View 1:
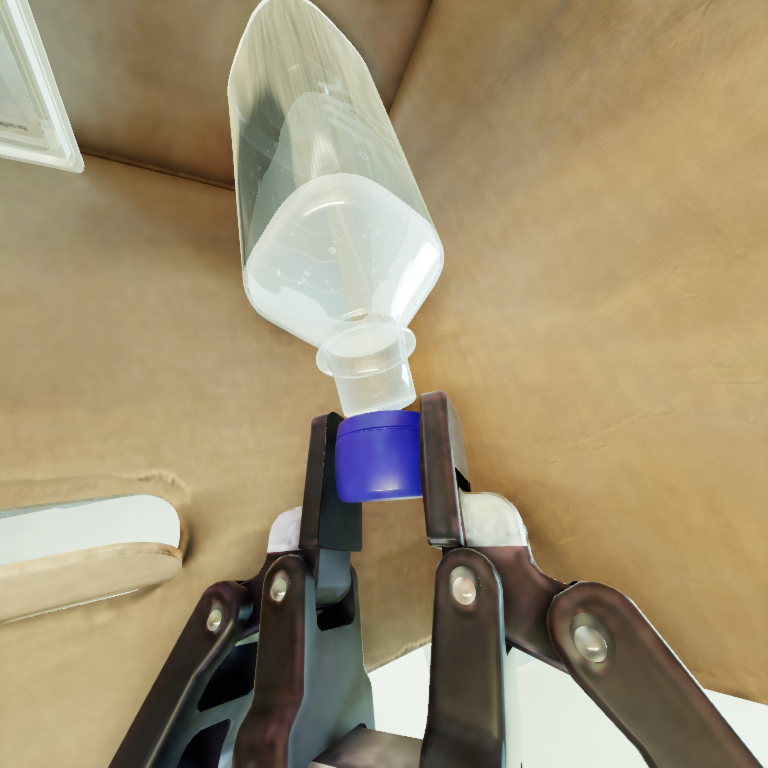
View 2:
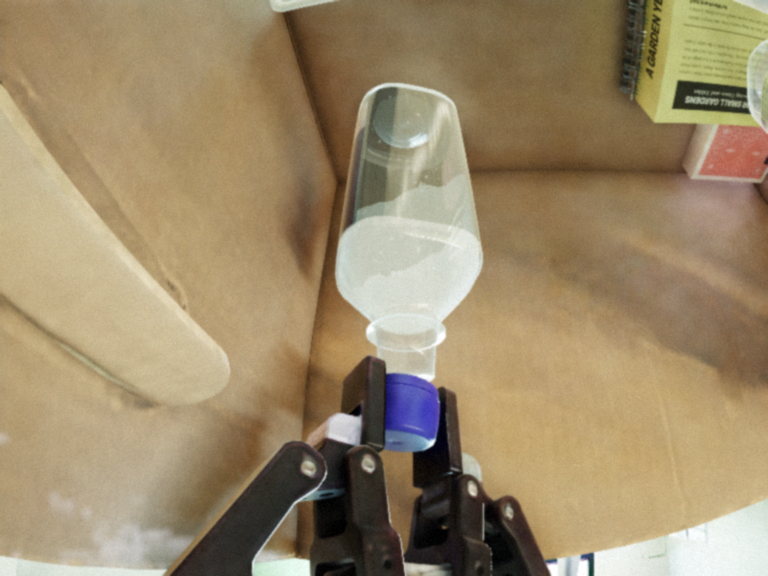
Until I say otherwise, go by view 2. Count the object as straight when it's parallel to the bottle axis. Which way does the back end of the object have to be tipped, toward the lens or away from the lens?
Away from the lens

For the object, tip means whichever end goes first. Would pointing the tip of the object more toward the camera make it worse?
No

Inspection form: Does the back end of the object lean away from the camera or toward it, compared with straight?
The back end leans 8° toward the camera.

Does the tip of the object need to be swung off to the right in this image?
No.

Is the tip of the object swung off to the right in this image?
Yes.

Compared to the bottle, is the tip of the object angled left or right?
Right.

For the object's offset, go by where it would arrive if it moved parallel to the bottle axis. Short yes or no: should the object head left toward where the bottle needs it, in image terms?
No

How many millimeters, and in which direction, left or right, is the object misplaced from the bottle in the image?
1.3 mm, left

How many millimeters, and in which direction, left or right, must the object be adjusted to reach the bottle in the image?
1.3 mm, right

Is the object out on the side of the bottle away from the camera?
Yes

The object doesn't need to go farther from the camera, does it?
No, it doesn't.

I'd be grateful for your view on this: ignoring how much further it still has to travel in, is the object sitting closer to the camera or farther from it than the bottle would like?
farther
